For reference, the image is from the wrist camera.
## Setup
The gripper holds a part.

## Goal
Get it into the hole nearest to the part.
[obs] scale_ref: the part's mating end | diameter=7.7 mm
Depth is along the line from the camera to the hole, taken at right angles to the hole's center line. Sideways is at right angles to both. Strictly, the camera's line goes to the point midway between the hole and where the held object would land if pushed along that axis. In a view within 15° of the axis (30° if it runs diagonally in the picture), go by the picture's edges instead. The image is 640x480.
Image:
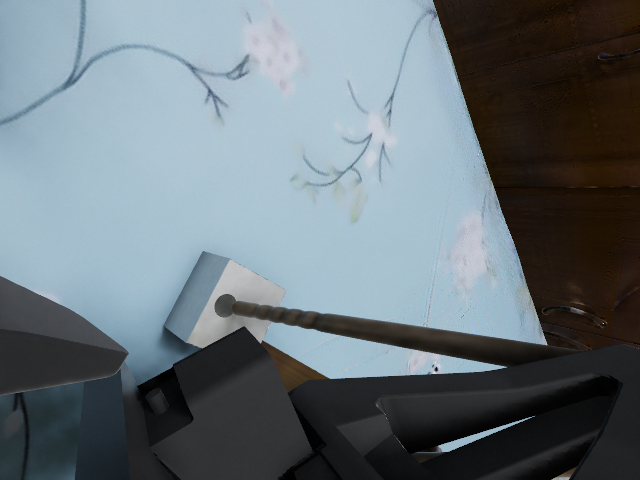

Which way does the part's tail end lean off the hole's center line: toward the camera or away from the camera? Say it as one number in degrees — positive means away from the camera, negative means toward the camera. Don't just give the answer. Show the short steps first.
If it were straight, the part would be seen about 30° from end-on
It's seen about 32° from end-on
Its tail end leans 32 - 30 = 2° away from the camera, so its leading end points toward the camera
So: 2
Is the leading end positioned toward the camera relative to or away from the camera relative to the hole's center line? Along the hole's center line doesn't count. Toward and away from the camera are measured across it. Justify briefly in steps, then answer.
Leading end at [237, 307], hole at [225, 305]
Gap along the axis ≈ 1.5 mm
Pushed straight in, it lands at [236, 307]
Its miss has a component of 10.1 px away from the camera
Scale that way ≈ 1.72 px/mm
Offset = 10.1 / 1.72 = 5.9 mm
So: Away
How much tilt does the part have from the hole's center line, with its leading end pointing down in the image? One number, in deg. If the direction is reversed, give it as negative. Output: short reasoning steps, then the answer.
Leading end at [237, 307]
50 mm back along its center line: [298, 318]
If it were straight, that would be at [290, 332]
The difference has a component of 16.7 px up in the image
At about 2.38 px/mm, that's 16.7 / 2.38 = 7.0 mm
Its tail end leans asin(7.0 / 50) = 8° that way, so its leading end points down in the image
So: 8
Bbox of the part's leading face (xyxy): [230, 300, 244, 315]
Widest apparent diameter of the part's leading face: 15 px
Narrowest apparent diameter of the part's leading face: 13 px
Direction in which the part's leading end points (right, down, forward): [-0.66, 0.03, 0.75]
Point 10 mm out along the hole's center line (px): [234, 309]
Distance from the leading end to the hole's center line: 6.1 mm
